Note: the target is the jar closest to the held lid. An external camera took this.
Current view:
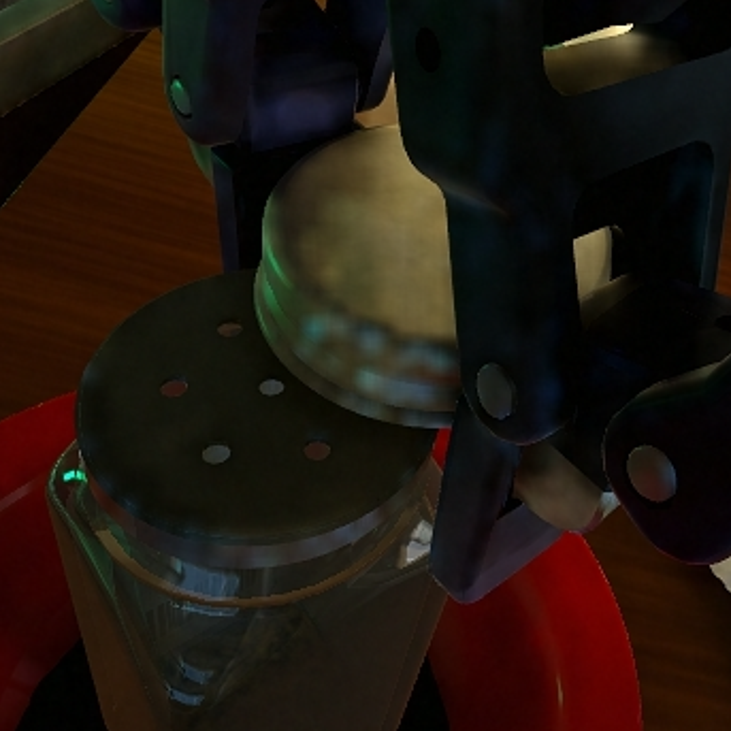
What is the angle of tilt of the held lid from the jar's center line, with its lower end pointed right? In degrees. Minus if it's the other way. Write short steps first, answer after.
Lower end at [433, 293]
10 mm back along its center line: [442, 232]
If it were straight, that would be at [444, 232]
The difference has a component of 1.6 px left
At about 8.1 px/mm, that's 1.6 / 8.1 = 0.2 mm
Its back end leans asin(0.2 / 10) = 1° that way, so its lower end points right
=> 1
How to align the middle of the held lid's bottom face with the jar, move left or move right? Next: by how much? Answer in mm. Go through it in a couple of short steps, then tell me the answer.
Lower end at [433, 293], jar at [273, 383]
Gap along the axis ≈ 1.3 mm
Pushed straight on, it lands at [432, 300]
Its miss has a component of 149.8 px right
Scale that way ≈ 8.2 px/mm
Offset = 149.8 / 8.2 = 18.3 mm
=> Left, 18.3 mm
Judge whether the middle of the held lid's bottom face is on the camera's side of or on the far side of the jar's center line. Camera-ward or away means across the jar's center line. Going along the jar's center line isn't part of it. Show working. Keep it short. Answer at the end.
Lower end at [433, 293], jar at [273, 383]
Gap along the axis ≈ 1.3 mm
Pushed straight on, it lands at [432, 300]
Its miss has a component of 99.5 px away from the camera
Scale that way ≈ 5.6 px/mm
Offset = 99.5 / 5.6 = 17.8 mm
=> Far side
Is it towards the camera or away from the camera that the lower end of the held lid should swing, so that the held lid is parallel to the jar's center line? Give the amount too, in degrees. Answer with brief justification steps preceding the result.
Lower end at [433, 293]
10 mm back along its center line: [442, 232]
If it were straight, that would be at [444, 232]
The difference has a component of 0.3 px away from the camera
At about 4.95 px/mm, that's 0.3 / 4.95 = 0.1 mm
Its back end leans asin(0.1 / 10) = 1° that way, so its lower end points towards the camera
=> Away, 1 degree
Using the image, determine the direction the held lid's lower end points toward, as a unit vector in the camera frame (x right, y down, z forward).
[-0.20, 0.65, 0.73]
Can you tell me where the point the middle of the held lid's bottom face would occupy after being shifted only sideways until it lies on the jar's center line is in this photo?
[273, 376]
